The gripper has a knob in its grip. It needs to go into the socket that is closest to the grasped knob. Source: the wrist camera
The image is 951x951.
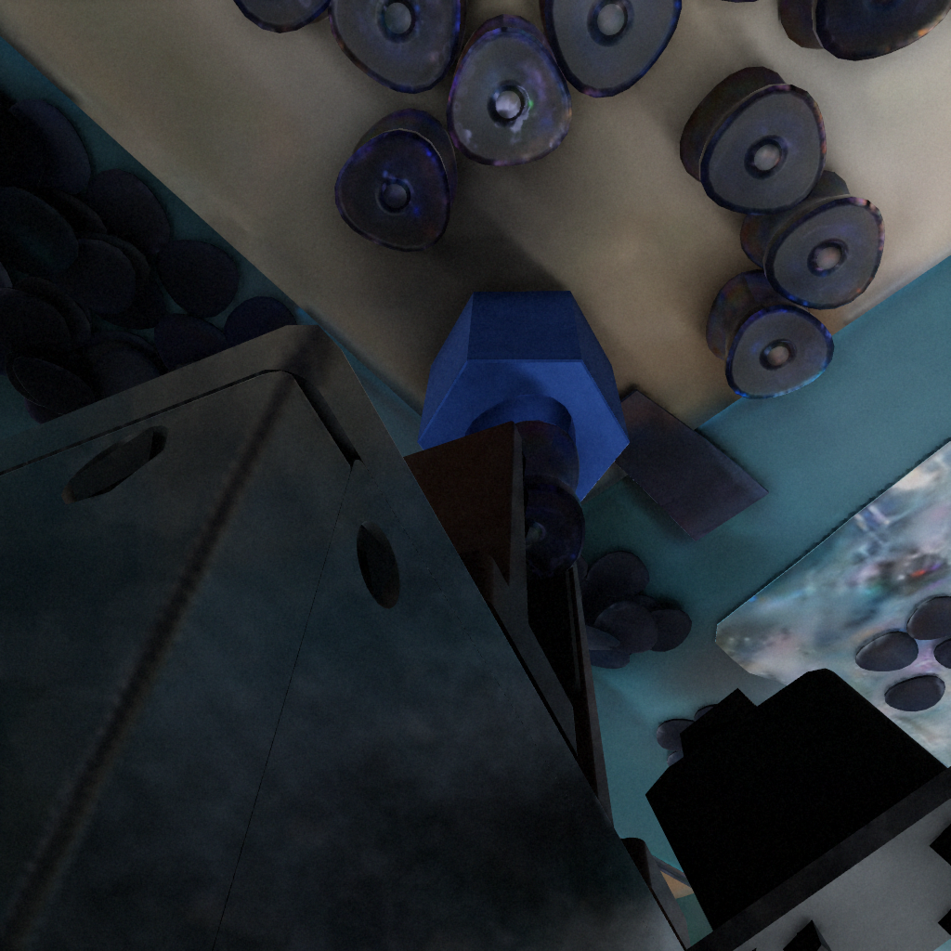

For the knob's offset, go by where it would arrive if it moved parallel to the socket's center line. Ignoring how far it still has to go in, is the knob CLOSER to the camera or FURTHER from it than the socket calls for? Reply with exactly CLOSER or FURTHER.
CLOSER
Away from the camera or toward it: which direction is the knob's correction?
Away from the camera.
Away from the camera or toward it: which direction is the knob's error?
Toward the camera.
